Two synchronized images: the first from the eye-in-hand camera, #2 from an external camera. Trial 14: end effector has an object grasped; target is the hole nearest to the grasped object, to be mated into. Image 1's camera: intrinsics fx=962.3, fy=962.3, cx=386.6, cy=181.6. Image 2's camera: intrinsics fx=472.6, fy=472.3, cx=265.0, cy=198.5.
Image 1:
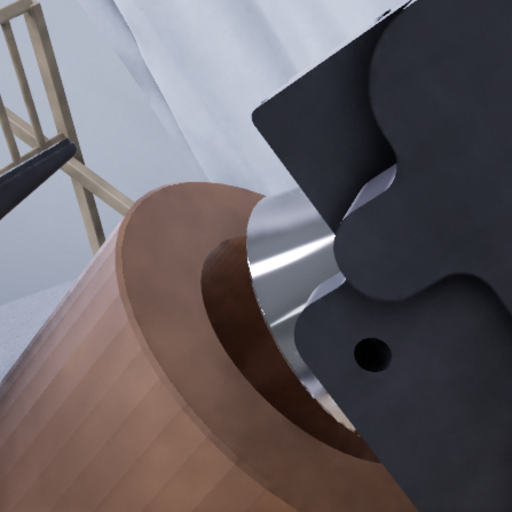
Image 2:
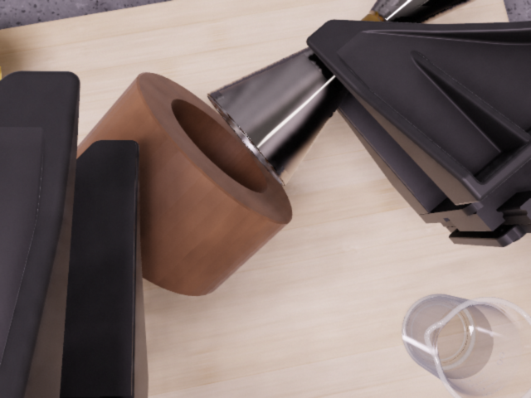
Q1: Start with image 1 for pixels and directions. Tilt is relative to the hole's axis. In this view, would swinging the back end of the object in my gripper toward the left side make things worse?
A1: No
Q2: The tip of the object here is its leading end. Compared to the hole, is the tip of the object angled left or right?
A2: Left.
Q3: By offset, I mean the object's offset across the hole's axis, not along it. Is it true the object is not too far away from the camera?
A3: Yes
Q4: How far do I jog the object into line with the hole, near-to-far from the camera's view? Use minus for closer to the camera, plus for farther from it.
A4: +6 mm
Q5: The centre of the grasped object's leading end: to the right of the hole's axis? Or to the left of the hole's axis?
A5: Left
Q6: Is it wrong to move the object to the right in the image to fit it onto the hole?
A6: No
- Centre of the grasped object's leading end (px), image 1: (338, 315)
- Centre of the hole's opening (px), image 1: (325, 341)
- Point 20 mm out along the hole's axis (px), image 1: (397, 262)
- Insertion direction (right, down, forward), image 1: [-0.61, 0.71, 0.34]
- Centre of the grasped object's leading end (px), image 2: (245, 141)
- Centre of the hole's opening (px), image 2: (221, 145)
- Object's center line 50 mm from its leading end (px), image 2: (344, 56)
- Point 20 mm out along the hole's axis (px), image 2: (256, 109)
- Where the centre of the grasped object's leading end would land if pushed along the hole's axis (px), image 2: (230, 156)
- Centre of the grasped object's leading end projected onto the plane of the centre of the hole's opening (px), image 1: (307, 349)
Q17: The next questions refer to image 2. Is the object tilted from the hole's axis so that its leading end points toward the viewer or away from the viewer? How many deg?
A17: Toward, 15 deg
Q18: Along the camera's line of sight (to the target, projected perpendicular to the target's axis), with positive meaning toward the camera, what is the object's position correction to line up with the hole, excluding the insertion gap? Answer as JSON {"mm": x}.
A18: {"mm": -4}
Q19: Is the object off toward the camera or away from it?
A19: toward
